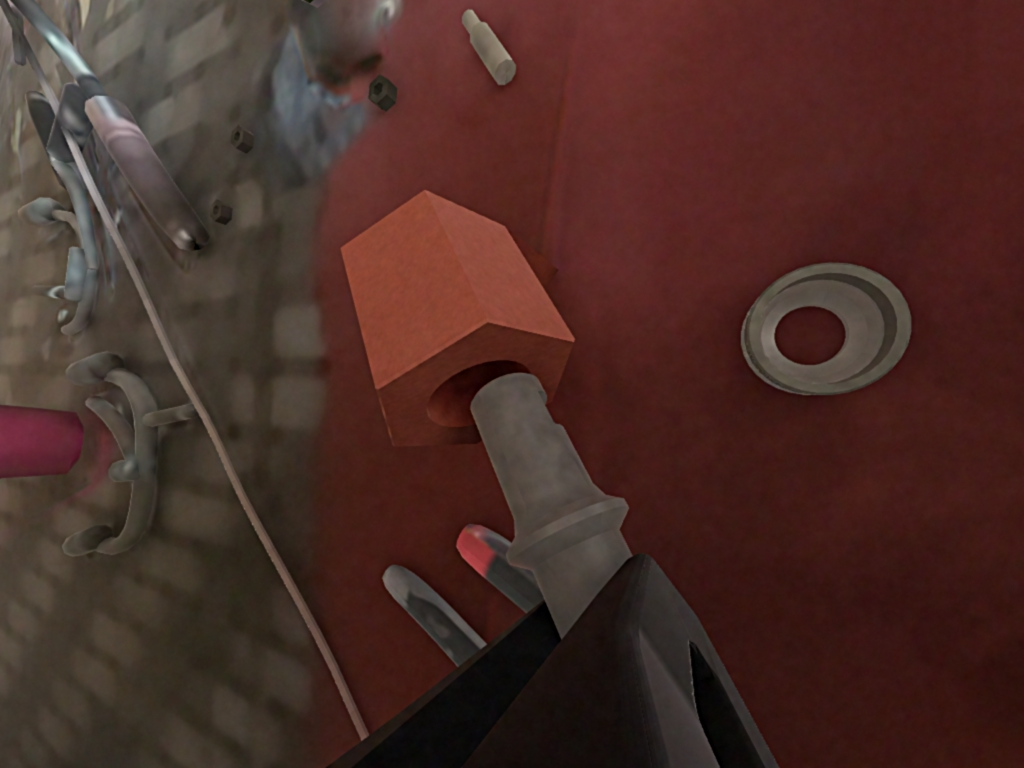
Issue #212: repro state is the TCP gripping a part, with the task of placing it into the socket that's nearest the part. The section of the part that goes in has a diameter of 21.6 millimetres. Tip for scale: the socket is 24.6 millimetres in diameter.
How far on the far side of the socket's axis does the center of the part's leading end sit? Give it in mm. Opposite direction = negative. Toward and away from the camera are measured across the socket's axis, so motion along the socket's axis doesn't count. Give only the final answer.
-0.5
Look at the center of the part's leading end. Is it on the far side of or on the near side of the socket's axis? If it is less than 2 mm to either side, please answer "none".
none
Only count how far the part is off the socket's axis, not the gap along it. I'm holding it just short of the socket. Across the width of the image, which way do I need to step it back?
To the left.
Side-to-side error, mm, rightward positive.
5.0 mm
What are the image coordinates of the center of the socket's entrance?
[480, 396]
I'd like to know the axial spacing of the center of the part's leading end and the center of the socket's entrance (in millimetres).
1.9 mm
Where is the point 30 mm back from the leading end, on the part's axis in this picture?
[563, 523]
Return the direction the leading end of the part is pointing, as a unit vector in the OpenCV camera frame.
[-0.38, -0.79, 0.49]
